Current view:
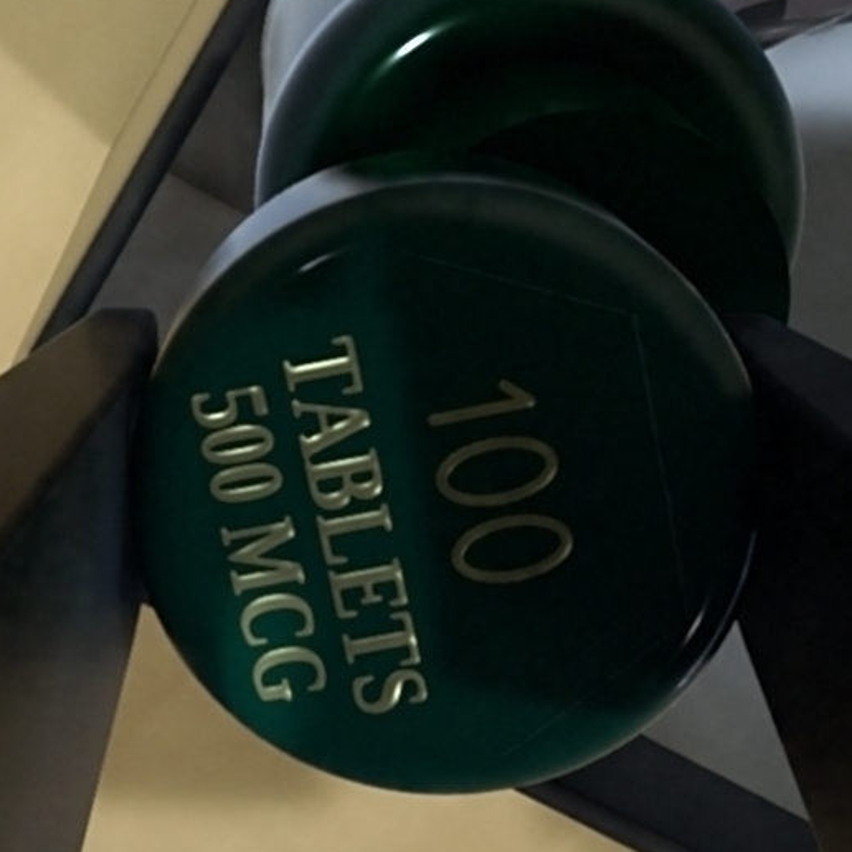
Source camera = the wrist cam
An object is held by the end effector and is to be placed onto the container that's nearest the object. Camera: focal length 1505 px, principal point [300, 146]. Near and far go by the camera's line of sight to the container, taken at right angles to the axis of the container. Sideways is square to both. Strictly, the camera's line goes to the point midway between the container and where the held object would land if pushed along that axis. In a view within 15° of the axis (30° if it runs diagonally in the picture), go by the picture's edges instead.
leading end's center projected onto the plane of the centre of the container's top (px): [421, 386]
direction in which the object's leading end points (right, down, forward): [0.01, -0.14, 0.99]
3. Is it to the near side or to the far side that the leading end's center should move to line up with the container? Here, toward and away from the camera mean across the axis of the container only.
near side
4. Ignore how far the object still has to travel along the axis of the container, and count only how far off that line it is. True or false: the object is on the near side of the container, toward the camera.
False
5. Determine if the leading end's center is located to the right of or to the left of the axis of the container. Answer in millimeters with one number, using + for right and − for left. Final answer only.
-13.7
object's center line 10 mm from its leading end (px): [439, 463]
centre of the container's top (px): [585, 309]
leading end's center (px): [428, 415]
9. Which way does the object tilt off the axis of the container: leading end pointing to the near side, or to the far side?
far side
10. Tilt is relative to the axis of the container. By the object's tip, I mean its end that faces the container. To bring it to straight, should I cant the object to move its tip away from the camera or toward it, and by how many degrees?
Tip toward the camera, 6°
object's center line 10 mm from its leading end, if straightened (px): [442, 478]
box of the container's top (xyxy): [380, 109, 790, 496]
